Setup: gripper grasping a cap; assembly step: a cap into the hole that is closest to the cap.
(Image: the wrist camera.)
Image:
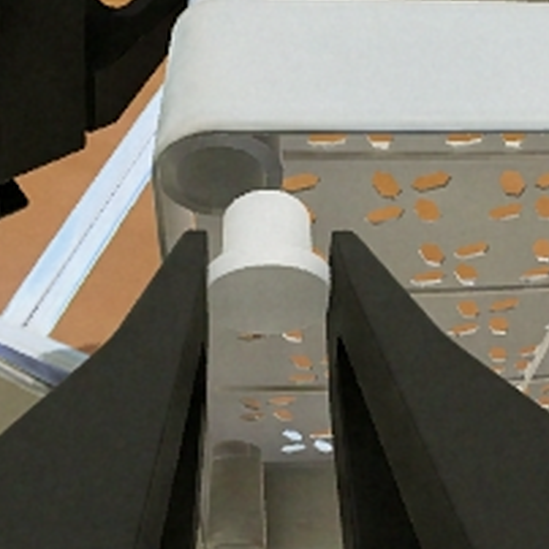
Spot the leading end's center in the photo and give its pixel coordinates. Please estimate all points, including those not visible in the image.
(266, 215)
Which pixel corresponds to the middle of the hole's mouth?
(220, 178)
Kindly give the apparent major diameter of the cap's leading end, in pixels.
86 px
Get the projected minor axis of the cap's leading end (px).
53 px
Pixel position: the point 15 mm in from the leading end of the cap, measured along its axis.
(268, 297)
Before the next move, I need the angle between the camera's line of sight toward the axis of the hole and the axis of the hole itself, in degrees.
48°
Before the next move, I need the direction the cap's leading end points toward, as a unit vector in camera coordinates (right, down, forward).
[-0.01, -0.67, 0.75]
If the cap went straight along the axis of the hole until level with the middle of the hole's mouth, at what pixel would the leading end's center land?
(266, 202)
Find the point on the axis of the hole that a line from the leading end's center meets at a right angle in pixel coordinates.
(219, 191)
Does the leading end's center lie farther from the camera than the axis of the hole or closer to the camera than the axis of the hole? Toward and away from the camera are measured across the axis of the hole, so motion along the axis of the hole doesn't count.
farther
